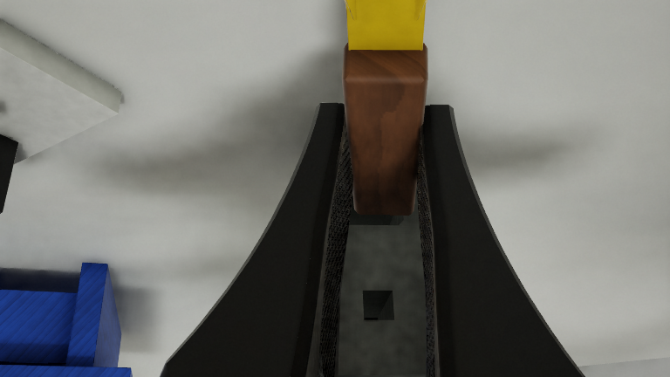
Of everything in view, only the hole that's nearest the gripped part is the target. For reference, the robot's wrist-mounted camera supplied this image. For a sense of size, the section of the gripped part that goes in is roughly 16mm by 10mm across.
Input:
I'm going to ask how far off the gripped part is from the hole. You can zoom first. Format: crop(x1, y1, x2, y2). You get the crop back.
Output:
crop(260, 30, 480, 250)
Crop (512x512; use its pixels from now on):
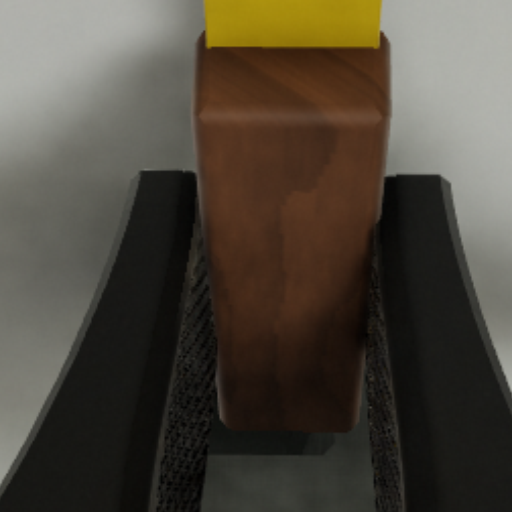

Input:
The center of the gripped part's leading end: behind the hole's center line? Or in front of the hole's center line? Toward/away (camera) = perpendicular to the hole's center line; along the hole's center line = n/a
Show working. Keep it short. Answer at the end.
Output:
Leading end at [289, 397], hole at [262, 412]
Gap along the axis ≈ 10.5 mm
Pushed straight in, it lands at [276, 434]
Its miss has a component of 16.7 px toward the viewer
Scale that way ≈ 7.25 px/mm
Offset = 16.7 / 7.25 = 2.3 mm
Final answer: in front

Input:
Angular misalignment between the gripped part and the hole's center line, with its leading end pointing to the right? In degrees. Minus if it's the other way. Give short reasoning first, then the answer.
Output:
Leading end at [289, 397]
50 mm back along its center line: [291, 153]
If it were straight, that would be at [378, 148]
The difference has a component of 80.2 px to the left
At about 11.49 px/mm, that's 80.2 / 11.49 = 7.0 mm
Its rear end leans asin(7.0 / 50) = 8° that way, so its leading end points to the right
Final answer: 8

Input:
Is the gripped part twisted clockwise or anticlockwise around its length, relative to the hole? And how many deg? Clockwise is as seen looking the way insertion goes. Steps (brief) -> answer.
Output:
Across its leading end, its midline runs from [221, 395] to [358, 399]
Matched to the hole, that would run from [221, 400] to [358, 393]
So it's rolled about 5° clockwise
Final answer: clockwise, 5°

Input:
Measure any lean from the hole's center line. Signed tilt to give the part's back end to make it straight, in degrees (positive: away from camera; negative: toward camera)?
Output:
+3°

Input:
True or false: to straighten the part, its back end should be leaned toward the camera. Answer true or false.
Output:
false

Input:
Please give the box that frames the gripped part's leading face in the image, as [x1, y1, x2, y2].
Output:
[220, 358, 358, 437]

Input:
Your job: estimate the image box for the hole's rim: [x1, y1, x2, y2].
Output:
[190, 369, 335, 455]

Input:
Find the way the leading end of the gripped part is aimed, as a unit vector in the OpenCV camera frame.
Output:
[0.07, 0.44, 0.89]

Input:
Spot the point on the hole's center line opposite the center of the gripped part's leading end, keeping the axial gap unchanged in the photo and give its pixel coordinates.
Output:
[274, 374]
